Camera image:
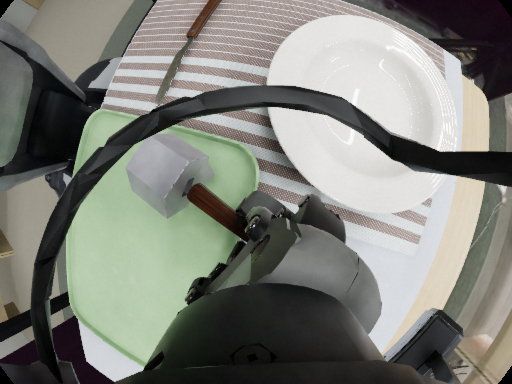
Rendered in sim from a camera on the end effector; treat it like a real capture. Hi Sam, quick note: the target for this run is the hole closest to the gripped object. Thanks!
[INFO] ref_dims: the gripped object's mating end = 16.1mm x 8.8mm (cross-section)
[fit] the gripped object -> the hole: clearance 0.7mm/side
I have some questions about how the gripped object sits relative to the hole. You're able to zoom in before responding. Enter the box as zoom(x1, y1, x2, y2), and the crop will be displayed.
zoom(150, 160, 250, 260)
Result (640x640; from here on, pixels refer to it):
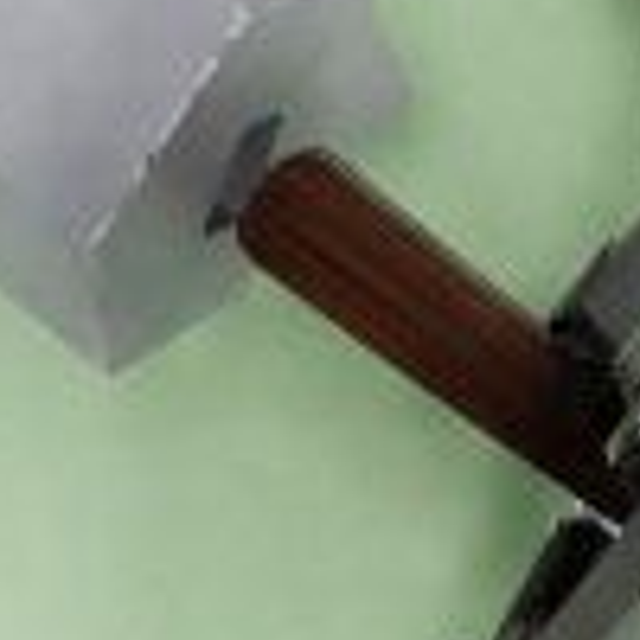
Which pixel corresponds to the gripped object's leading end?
(264, 185)
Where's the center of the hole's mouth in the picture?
(242, 176)
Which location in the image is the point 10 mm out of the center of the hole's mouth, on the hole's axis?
(304, 218)
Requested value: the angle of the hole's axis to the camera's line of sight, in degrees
69 degrees
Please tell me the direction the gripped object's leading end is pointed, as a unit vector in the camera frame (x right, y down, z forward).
[-0.79, -0.61, -0.12]
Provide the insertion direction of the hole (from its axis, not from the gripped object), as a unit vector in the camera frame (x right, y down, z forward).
[-0.84, -0.53, 0.08]
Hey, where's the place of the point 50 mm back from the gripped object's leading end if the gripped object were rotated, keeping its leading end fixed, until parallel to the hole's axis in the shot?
(599, 408)
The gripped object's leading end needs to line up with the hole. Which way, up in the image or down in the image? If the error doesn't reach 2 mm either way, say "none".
none
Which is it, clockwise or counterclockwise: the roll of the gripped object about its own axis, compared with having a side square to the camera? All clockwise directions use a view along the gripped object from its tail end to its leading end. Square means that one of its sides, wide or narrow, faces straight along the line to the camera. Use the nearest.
Counterclockwise
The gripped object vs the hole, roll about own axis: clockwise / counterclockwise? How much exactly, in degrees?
Clockwise, 9 degrees
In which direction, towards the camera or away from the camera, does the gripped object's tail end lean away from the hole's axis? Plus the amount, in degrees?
Away, 12 degrees
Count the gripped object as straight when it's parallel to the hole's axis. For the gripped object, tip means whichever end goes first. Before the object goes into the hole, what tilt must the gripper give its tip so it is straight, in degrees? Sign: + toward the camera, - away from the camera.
-12°
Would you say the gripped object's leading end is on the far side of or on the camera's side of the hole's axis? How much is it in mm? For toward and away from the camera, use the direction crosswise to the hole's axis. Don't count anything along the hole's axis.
Hard to tell from this view: probably between 9.0 mm to the camera's side and 2.0 mm to the far side. A closer look or another angle would help.
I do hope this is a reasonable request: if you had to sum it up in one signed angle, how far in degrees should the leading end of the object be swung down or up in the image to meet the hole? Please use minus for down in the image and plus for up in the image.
-4°
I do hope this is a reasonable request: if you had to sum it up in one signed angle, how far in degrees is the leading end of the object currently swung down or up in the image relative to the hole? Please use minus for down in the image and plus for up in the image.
+4°
